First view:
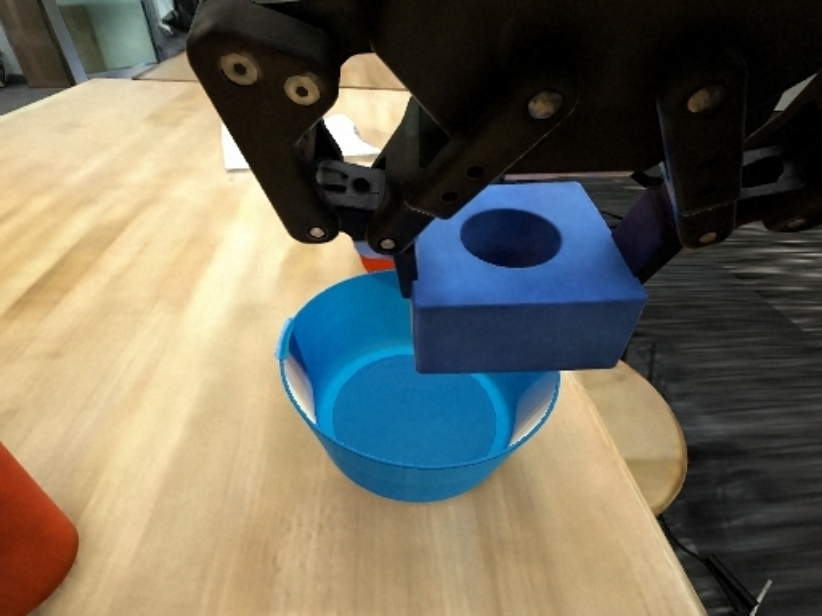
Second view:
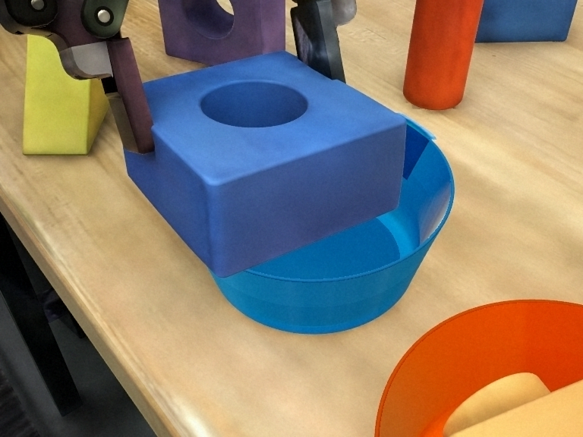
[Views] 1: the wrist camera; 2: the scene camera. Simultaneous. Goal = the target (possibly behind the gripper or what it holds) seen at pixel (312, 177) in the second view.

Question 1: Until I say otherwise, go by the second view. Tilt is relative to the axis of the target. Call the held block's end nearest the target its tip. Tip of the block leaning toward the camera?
Yes
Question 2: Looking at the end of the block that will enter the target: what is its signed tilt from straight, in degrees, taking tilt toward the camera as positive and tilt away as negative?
7°
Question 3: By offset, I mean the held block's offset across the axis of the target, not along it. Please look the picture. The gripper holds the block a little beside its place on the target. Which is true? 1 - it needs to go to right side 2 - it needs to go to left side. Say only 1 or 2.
1
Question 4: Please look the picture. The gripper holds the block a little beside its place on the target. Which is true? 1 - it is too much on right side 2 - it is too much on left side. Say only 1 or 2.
2
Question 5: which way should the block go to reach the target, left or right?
right
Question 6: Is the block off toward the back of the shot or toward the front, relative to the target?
Toward the front
